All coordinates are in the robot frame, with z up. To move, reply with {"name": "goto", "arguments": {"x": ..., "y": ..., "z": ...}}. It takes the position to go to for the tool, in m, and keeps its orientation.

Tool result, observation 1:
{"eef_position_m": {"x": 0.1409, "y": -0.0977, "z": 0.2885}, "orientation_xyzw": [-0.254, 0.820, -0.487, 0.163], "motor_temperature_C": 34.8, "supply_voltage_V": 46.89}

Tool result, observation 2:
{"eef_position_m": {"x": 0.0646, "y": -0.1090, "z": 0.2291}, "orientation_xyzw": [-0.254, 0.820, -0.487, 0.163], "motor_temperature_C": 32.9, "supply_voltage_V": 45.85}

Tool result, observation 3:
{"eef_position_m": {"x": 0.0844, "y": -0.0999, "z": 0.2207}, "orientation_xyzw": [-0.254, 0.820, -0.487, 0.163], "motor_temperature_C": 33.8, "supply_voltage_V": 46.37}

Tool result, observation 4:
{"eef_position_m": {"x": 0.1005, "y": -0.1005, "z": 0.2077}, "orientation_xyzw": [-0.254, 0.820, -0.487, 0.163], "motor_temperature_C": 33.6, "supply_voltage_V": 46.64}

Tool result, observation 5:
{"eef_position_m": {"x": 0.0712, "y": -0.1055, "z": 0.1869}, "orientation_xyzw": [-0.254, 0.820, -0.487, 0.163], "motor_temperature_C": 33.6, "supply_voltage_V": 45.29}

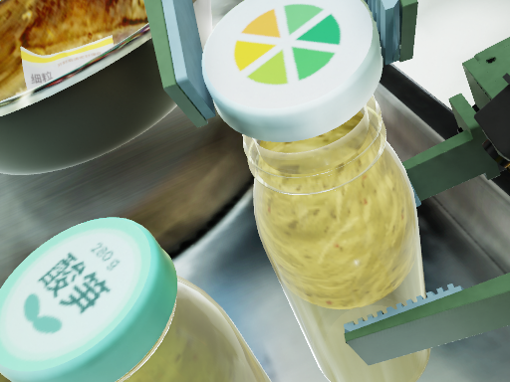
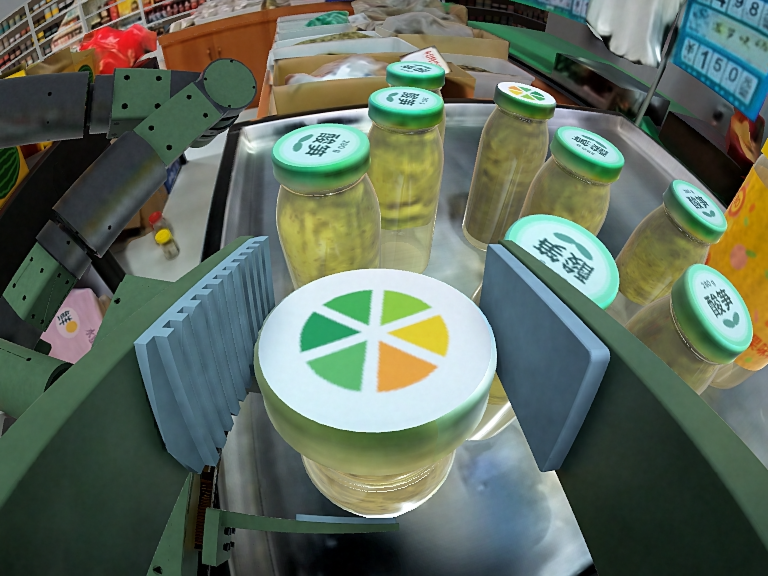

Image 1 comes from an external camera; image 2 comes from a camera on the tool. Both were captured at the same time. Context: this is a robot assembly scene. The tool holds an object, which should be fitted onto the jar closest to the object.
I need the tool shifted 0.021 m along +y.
{"name": "goto", "arguments": {"x": 0.0712, "y": -0.0845, "z": 0.1869}}

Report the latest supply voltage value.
45.29 V
